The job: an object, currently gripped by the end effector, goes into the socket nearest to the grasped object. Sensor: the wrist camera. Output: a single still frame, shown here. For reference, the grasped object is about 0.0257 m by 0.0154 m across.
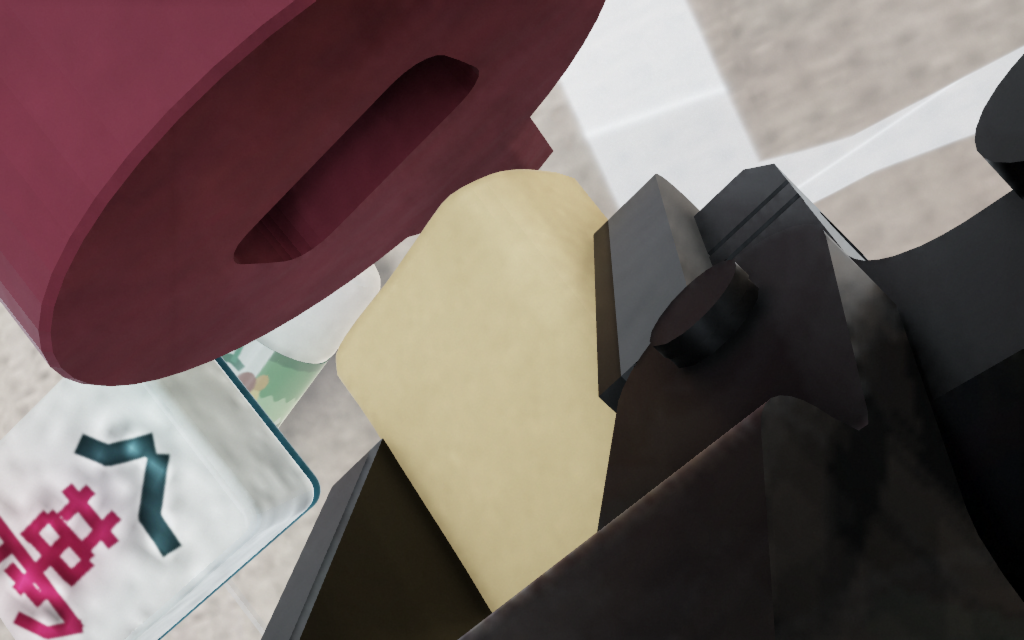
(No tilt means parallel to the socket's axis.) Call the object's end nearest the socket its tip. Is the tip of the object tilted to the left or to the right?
The tip is tilted to the right.
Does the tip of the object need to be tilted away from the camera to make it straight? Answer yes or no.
no
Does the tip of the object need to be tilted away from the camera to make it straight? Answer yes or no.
no
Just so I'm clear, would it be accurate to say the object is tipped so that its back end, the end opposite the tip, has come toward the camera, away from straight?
Yes
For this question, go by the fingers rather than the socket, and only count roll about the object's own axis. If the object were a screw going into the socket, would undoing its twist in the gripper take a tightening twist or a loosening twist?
It would take a tightening twist of 15 degrees.
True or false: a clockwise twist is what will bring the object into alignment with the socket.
True
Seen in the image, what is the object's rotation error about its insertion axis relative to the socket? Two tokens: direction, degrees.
anticlockwise 16
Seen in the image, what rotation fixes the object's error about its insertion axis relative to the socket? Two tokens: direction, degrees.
clockwise 16
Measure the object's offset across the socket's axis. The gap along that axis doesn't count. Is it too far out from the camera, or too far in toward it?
Too far in toward the camera, 1.6 mm.
